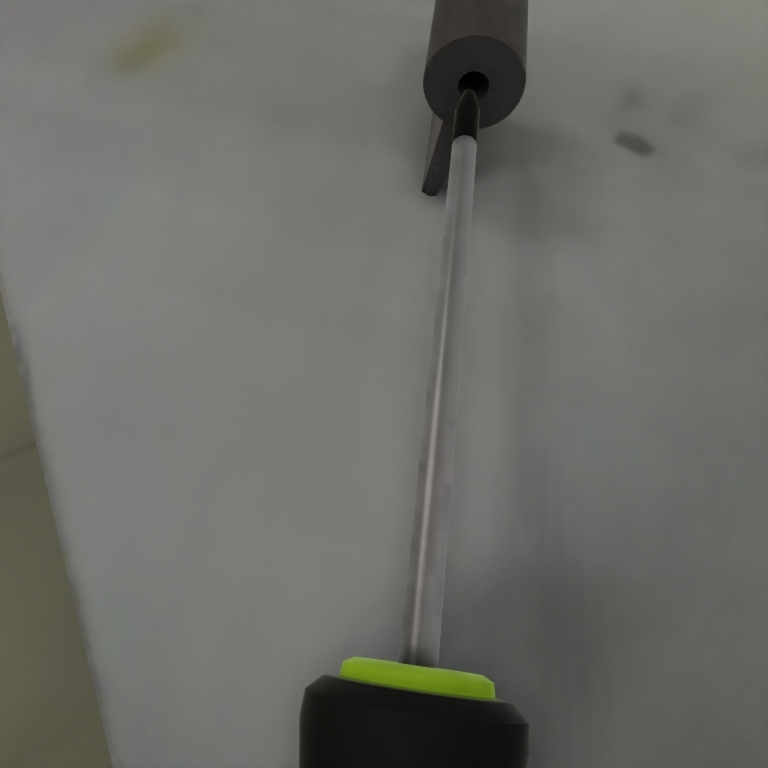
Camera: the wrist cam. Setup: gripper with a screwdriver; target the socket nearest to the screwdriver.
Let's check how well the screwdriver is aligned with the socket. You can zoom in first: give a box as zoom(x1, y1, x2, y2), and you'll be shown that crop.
zoom(310, 0, 560, 250)
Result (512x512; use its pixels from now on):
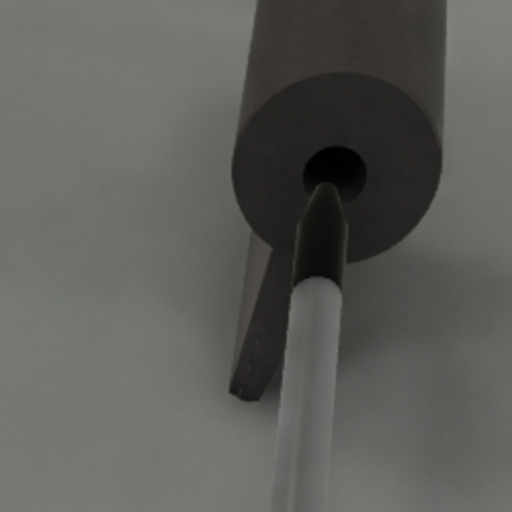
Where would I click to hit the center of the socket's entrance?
[334, 176]
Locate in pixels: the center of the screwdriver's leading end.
[326, 188]
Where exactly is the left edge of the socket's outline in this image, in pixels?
[302, 175]
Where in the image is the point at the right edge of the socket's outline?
[367, 177]
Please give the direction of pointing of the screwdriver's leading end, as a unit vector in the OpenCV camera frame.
[0.13, -0.89, 0.44]
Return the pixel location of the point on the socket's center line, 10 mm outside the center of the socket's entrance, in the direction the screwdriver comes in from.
[328, 241]
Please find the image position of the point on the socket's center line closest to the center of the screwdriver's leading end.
[327, 255]
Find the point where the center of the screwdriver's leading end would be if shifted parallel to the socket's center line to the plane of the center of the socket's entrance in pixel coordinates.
[334, 108]
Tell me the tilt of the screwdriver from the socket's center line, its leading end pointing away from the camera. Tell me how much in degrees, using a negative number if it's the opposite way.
1
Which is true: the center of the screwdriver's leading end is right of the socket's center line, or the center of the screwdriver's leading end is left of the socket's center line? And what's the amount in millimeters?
left, 1 mm
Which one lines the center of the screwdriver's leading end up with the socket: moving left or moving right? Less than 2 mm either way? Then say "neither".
neither
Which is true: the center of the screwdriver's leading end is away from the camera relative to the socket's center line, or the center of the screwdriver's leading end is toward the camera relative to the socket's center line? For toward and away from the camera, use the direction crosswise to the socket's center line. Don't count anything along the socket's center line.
toward
